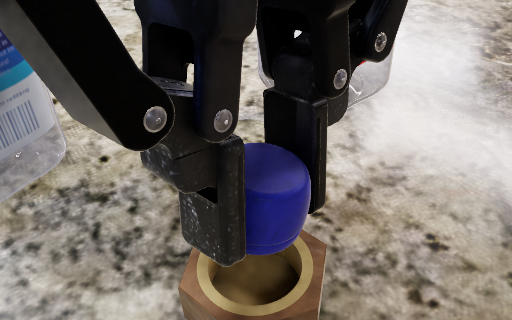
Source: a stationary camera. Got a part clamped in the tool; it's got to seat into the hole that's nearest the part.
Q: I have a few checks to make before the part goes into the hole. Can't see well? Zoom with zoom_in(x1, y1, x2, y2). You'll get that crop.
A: zoom_in(170, 100, 390, 320)
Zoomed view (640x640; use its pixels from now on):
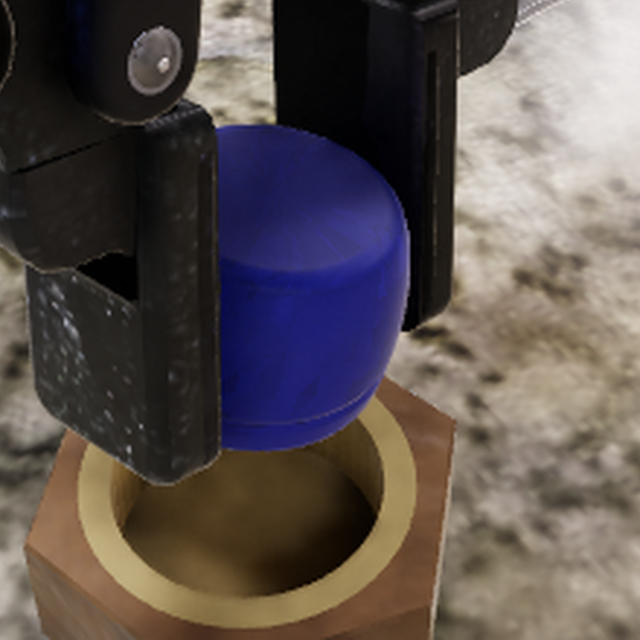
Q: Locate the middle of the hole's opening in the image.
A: [246, 478]
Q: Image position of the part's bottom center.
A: [241, 354]
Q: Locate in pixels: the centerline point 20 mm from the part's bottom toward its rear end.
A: [266, 212]
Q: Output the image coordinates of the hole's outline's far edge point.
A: [240, 374]
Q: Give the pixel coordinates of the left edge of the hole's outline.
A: [108, 486]
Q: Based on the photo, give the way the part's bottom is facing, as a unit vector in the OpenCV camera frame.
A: [-0.13, 0.79, 0.60]
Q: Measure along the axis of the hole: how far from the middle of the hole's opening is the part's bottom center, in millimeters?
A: 24.0 mm
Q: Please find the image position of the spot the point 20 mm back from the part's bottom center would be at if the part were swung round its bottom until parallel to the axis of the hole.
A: [233, 220]
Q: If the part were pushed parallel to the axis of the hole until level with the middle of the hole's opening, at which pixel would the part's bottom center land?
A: [248, 490]
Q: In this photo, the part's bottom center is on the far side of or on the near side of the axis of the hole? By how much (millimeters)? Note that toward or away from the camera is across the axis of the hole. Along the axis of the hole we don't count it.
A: Near side, 1.7 mm
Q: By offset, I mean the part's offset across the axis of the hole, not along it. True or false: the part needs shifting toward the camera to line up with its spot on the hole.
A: False
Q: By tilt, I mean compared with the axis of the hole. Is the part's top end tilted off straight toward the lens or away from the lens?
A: Away from the lens, 4 degrees.
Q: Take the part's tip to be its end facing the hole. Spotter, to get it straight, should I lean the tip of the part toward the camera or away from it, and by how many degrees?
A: Away from the camera, 4°
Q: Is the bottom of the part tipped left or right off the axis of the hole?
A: Left
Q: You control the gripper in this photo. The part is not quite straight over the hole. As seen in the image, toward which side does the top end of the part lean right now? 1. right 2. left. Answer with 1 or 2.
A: 1
